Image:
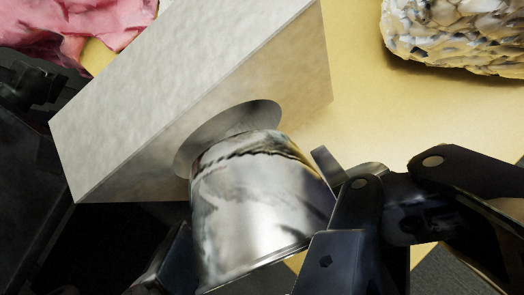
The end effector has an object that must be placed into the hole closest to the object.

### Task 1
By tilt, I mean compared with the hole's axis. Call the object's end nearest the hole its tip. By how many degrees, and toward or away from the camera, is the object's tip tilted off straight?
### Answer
4 degrees, away from the camera.
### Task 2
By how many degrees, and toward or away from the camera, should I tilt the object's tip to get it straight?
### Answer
4 degrees, toward the camera.
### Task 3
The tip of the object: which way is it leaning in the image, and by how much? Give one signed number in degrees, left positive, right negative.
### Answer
-11°
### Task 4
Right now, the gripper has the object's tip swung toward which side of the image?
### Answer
Right
